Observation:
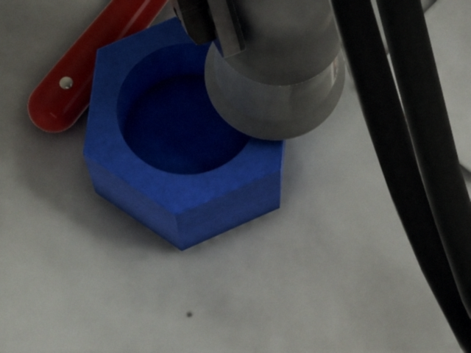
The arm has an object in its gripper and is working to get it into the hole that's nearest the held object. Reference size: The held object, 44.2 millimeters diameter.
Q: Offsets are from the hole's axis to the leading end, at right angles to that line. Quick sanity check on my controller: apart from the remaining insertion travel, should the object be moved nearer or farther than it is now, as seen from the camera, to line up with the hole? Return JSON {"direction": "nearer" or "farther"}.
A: {"direction": "nearer"}

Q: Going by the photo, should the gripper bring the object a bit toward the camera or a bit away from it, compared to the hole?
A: A bit toward the camera, 8.1 mm.

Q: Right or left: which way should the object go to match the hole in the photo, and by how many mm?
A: Left, 28.2 mm

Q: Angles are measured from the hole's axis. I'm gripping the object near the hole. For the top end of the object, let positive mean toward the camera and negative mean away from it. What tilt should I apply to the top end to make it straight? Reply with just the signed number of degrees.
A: -4
